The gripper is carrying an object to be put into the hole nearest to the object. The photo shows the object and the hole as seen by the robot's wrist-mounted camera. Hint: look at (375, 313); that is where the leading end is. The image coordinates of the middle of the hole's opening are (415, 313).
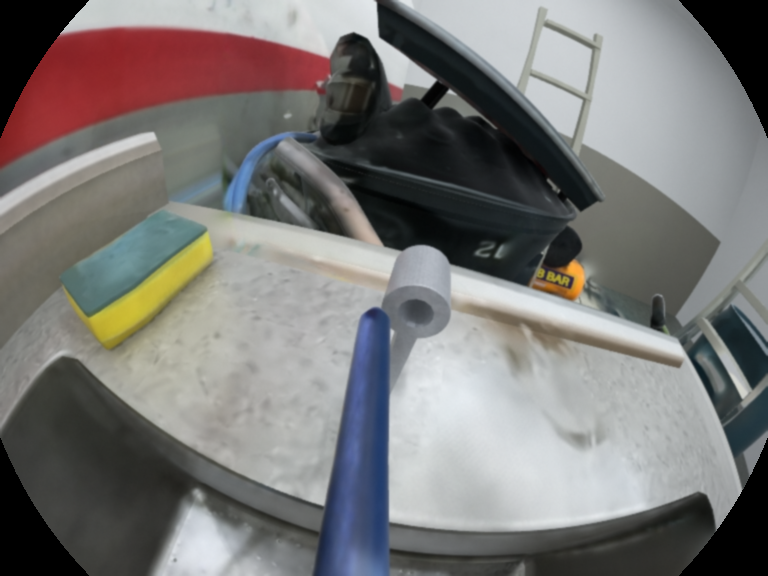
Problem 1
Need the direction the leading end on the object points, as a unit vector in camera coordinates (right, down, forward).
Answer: [0.04, -0.56, 0.83]

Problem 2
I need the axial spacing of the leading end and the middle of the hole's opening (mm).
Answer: 4

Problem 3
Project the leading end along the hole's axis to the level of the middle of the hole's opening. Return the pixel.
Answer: (378, 306)

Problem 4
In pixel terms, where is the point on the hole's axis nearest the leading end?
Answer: (414, 321)

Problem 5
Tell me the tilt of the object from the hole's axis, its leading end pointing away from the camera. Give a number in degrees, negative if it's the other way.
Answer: 3

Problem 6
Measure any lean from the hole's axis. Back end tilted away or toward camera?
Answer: toward

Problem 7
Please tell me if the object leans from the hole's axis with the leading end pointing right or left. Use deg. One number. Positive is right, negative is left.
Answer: -8

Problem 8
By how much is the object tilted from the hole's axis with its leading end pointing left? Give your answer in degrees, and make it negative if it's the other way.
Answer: 8

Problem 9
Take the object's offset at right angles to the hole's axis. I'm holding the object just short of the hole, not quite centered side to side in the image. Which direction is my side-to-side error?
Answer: Leftward.

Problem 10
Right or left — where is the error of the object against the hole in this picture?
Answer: Left
